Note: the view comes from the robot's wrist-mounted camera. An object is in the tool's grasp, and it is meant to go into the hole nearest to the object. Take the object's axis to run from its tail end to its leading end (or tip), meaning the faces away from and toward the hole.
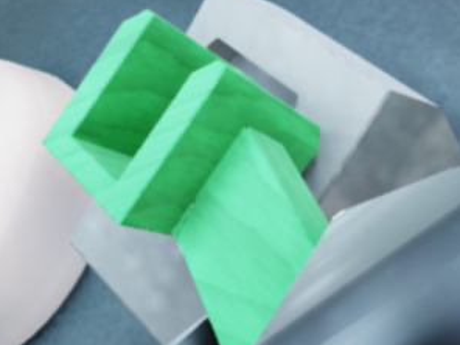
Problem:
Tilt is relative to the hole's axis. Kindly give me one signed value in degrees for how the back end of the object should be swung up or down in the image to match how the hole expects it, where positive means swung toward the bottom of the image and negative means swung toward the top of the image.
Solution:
+10.5°
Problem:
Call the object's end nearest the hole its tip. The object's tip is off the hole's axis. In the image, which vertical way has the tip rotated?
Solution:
Down
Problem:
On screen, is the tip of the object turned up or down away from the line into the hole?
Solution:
down
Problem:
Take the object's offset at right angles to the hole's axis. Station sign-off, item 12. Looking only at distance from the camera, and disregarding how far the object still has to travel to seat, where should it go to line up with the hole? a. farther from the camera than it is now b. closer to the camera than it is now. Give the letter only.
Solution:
a
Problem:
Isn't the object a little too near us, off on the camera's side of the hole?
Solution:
Yes
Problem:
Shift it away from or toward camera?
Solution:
Away
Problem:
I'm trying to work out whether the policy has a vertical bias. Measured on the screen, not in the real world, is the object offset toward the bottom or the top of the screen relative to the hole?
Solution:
Bottom
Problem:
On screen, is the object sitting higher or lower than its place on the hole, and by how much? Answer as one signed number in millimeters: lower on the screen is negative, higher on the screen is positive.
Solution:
-5.9 mm
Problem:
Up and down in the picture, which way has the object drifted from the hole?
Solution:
Down
